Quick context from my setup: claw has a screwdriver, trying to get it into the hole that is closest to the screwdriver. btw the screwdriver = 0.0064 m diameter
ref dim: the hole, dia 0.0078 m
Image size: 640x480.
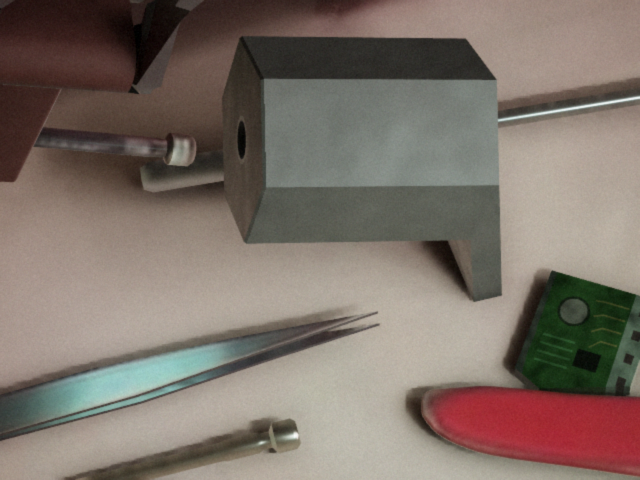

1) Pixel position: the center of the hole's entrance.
[241, 139]
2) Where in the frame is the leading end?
[192, 150]
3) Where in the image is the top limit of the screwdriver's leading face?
[193, 134]
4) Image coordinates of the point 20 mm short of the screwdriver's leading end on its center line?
[95, 142]
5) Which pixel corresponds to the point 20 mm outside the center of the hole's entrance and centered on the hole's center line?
[143, 140]
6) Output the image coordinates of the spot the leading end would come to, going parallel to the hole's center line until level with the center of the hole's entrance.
[243, 150]
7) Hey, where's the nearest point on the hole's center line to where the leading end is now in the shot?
[190, 140]
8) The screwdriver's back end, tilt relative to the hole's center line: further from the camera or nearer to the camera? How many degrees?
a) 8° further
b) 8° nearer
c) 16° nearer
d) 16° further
b
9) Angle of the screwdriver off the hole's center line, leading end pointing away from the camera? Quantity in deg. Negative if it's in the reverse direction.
8
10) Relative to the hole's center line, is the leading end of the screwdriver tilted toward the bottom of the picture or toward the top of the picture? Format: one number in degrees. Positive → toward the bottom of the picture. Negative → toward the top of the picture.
5
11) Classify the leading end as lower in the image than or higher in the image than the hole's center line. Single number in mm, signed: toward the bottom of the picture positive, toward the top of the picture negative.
2
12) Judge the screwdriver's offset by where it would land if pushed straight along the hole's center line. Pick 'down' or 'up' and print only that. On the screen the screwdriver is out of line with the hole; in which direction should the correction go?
up
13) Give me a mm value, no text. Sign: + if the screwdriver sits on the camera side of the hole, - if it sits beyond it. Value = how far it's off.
2
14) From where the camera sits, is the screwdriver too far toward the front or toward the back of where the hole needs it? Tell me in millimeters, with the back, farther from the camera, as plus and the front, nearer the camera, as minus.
-2 mm
